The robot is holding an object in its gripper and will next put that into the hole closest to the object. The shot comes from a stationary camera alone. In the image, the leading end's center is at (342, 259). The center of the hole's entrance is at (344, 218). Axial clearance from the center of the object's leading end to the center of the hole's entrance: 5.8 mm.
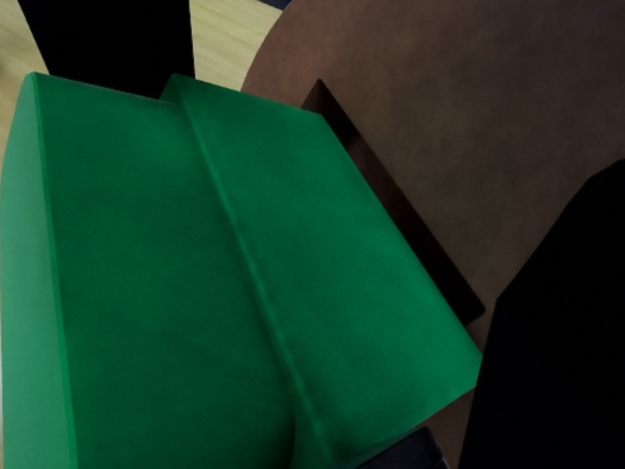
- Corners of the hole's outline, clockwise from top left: (319, 76), (488, 311), (373, 384), (263, 167)
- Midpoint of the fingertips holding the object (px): (190, 302)
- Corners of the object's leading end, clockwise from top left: (321, 112), (495, 373), (369, 438), (256, 195)
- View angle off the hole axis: 45°
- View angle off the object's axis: 41°
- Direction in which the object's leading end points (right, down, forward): [0.72, 0.08, 0.69]
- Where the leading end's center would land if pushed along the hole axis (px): (360, 256)
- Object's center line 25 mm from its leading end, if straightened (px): (243, 276)
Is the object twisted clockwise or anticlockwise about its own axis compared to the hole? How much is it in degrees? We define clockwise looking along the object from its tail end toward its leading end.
0°
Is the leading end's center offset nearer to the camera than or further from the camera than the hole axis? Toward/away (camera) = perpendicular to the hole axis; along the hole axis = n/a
Nearer
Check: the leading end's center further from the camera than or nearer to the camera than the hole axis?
Nearer
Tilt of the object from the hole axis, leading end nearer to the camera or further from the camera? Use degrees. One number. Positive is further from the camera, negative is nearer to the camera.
5
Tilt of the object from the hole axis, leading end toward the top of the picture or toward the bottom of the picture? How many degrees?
3° down
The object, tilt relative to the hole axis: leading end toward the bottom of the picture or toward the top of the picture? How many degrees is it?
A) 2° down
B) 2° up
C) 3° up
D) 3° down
D
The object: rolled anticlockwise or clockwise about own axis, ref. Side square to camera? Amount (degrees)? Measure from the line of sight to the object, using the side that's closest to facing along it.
30° anticlockwise
